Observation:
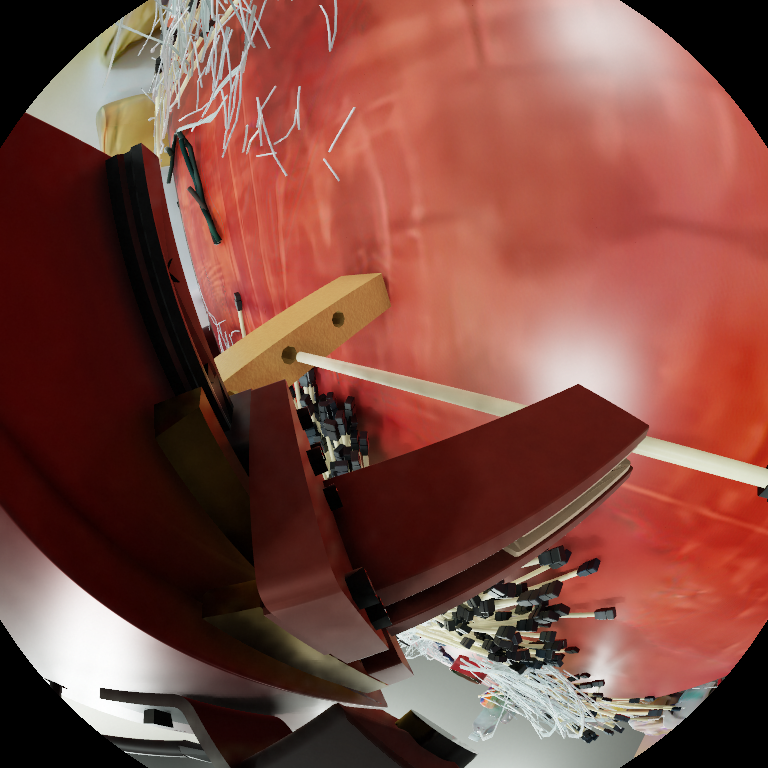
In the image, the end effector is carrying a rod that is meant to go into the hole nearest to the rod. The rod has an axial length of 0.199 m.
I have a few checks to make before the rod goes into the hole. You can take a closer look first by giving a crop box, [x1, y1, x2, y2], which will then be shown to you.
[260, 310, 360, 410]
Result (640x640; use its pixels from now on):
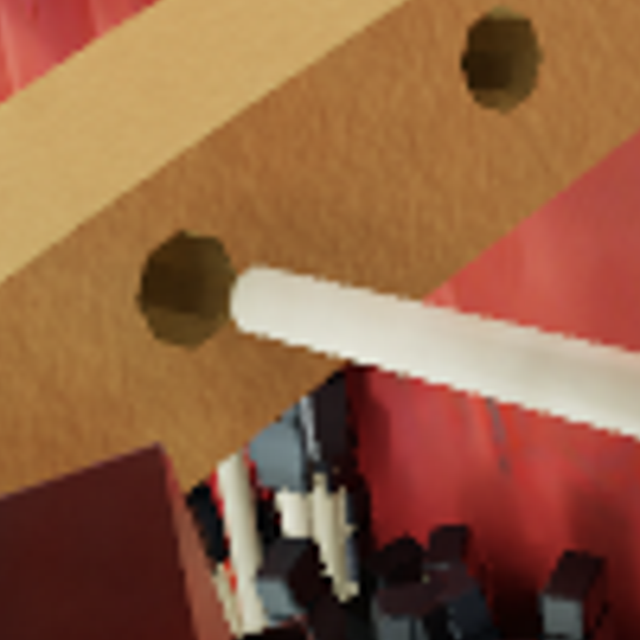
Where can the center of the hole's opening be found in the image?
x=187, y=289
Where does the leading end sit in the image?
x=258, y=299
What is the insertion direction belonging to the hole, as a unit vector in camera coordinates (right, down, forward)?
[-0.76, -0.18, 0.63]
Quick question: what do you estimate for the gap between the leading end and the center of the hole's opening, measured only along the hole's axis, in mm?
7.4 mm
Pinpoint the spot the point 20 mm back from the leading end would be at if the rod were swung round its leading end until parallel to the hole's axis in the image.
x=428, y=335
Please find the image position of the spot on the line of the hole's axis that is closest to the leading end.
x=241, y=301
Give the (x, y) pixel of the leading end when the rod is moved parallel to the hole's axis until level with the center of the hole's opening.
x=205, y=288
